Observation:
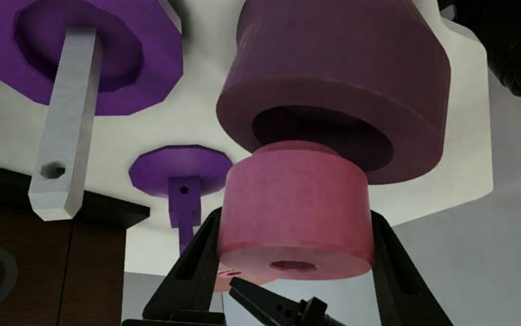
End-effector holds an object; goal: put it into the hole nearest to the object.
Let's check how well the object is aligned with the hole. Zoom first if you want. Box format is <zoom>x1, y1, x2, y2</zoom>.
<zoom>180, 46, 460, 326</zoom>
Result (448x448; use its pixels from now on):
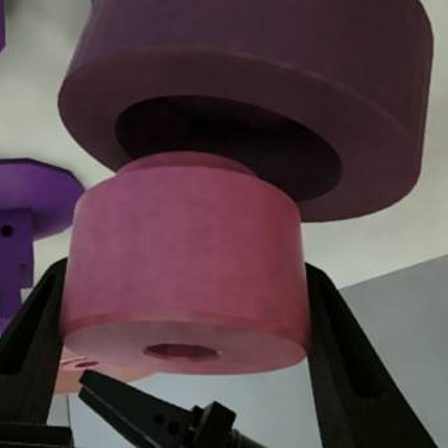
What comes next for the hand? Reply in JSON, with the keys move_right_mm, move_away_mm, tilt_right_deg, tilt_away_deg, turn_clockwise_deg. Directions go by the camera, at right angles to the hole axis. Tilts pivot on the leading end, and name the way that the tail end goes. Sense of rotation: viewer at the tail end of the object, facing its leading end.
{"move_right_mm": 9.5, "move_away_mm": -10.9, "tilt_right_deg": -12, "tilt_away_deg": 10, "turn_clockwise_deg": 0}
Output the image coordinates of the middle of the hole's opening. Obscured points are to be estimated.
[222, 158]
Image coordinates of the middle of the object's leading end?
[185, 192]
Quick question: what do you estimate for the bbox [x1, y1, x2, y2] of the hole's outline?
[114, 95, 343, 203]
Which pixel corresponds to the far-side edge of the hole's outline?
[210, 195]
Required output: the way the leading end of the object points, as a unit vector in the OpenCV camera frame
[0.07, -0.87, 0.49]
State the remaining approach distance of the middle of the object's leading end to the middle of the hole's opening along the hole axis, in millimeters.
11.3 mm
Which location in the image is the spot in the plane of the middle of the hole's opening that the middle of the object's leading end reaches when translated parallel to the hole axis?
[192, 164]
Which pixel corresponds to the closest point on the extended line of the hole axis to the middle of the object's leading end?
[214, 188]
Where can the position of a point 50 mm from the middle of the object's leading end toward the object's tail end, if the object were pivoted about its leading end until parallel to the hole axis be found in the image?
[147, 331]
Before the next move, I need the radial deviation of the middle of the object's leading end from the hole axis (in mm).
14.4 mm
